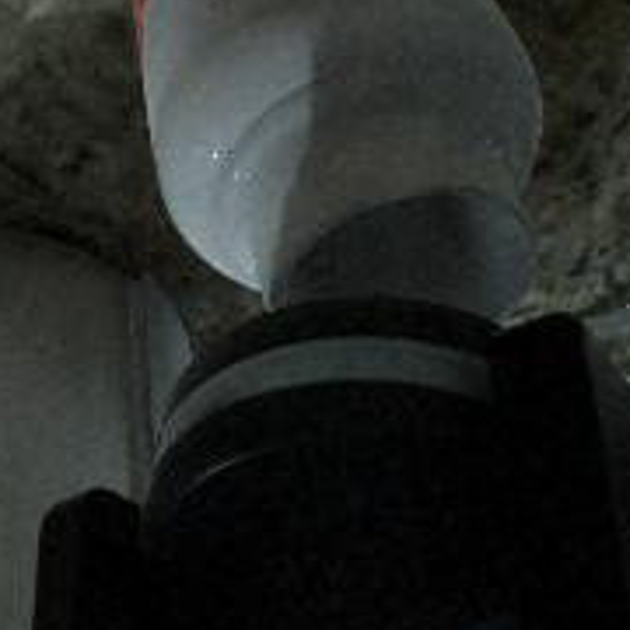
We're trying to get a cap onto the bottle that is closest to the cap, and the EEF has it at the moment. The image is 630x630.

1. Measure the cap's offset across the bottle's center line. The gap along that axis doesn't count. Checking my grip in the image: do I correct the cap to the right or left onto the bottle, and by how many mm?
Right, 8.5 mm

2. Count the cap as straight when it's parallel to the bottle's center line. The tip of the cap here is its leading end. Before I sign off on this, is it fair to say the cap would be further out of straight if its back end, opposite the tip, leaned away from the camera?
No

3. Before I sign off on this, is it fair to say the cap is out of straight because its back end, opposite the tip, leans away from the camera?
No

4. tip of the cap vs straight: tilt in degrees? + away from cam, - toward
+15°

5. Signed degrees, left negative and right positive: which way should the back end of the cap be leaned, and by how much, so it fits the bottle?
+14°

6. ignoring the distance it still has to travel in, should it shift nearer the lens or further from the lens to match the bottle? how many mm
further from the lens, 6.1 mm

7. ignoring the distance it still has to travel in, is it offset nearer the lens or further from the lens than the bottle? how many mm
nearer the lens, 6.1 mm
